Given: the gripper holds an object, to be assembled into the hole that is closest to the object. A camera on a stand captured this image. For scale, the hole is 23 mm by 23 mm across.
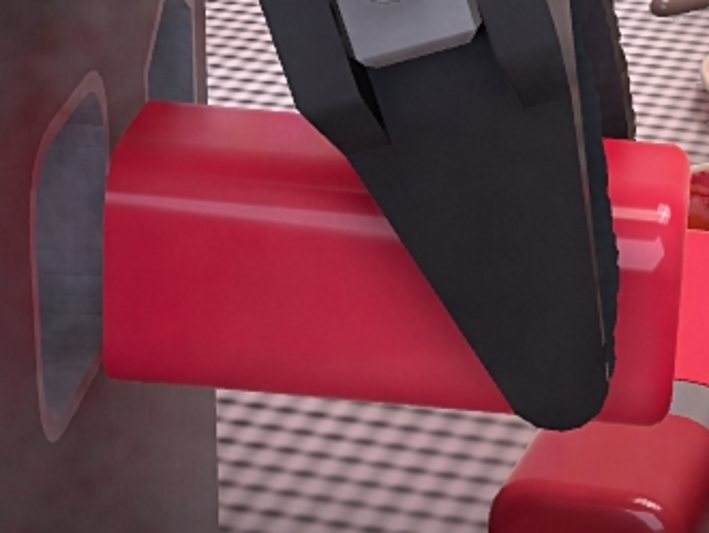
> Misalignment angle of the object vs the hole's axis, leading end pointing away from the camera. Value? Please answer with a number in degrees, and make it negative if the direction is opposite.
-1

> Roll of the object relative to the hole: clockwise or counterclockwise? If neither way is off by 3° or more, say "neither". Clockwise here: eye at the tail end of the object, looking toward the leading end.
neither

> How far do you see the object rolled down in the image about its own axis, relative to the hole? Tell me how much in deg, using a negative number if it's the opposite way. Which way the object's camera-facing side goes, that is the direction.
-2

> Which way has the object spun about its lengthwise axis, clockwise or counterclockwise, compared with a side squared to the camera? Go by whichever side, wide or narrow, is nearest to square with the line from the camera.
Counterclockwise

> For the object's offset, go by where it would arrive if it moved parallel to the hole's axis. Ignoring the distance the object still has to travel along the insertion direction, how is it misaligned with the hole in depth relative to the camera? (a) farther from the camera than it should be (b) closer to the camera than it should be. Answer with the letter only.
a

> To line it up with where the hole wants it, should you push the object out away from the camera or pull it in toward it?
Pull in

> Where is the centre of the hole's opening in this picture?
(74, 252)

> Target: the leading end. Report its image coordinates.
(131, 237)

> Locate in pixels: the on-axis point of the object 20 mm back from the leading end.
(369, 257)

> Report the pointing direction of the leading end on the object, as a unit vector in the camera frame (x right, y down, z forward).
[-1.00, -0.09, 0.04]

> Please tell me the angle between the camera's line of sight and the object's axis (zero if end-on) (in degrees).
78

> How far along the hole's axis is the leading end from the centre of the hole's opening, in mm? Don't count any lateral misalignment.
2.7 mm

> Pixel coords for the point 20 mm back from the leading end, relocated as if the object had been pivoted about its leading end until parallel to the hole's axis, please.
(370, 248)

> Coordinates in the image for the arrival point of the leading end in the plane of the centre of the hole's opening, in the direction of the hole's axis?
(100, 235)

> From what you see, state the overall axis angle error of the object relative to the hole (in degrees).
2
